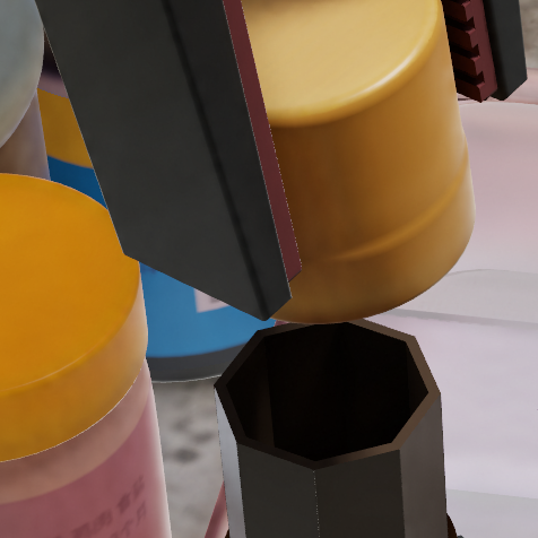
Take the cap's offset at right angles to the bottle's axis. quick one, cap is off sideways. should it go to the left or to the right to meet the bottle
to the left
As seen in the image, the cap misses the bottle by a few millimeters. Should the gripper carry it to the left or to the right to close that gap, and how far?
To the left, 3.1 mm
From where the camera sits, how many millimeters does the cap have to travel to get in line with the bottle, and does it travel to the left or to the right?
3.1 mm, to the left
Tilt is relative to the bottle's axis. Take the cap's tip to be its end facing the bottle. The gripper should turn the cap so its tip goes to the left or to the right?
So the tip goes to the left.
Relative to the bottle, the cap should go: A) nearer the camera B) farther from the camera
B
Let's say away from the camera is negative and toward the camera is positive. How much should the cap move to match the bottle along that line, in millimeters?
-3.9 mm
